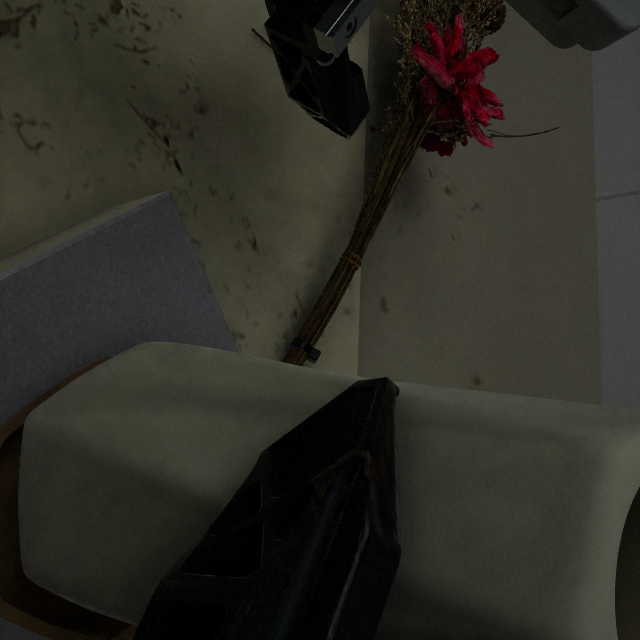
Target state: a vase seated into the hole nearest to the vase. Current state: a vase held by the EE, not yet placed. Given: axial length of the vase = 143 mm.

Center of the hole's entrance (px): (111, 501)
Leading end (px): (144, 480)
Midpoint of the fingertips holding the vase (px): (476, 478)
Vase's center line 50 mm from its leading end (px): (251, 501)
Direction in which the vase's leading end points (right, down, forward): [-0.66, 0.07, 0.75]
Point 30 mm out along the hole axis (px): (180, 509)
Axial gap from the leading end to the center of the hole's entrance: 19.3 mm
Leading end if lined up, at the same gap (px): (154, 506)
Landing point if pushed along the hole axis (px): (101, 476)
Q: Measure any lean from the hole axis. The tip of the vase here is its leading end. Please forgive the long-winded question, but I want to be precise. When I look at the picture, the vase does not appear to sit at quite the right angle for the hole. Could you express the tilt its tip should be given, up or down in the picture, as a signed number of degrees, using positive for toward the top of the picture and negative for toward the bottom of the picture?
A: -3°
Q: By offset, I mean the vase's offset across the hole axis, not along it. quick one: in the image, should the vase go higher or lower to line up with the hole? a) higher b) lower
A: b
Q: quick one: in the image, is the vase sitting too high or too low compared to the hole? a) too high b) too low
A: a
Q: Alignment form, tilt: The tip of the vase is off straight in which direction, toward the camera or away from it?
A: The tip is off straight by 10° away from the camera.
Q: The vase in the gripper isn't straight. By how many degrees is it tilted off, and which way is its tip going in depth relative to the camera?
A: 10°, tip away from the camera
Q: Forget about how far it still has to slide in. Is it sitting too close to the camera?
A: Yes
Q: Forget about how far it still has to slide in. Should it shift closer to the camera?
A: No
